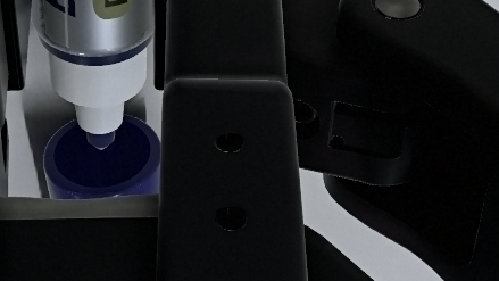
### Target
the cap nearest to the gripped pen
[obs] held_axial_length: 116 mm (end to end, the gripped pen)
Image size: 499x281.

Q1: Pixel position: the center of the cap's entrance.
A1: x=102, y=151
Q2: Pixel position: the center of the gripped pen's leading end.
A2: x=101, y=150
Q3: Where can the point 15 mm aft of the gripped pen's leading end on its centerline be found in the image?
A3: x=98, y=79
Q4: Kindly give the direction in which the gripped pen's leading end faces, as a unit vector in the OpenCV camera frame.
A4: [-0.02, 0.75, 0.66]
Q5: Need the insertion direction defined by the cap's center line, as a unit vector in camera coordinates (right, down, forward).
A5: [0.05, 0.75, 0.66]
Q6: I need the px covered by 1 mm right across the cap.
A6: 6.3
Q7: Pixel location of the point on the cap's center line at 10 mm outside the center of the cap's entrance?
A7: x=95, y=106
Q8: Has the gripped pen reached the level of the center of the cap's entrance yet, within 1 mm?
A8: yes
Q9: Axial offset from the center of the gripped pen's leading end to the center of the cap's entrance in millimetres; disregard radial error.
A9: 0.7 mm
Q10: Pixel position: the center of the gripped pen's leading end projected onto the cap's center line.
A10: x=101, y=148
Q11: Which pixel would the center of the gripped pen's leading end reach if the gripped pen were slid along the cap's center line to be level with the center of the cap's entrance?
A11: x=101, y=153
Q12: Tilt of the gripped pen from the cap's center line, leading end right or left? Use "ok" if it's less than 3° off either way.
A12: left
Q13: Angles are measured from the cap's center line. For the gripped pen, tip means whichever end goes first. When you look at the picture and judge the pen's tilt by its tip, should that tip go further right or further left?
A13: The tip should go further right.
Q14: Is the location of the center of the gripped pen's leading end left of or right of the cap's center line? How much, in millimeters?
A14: 0.1 mm left
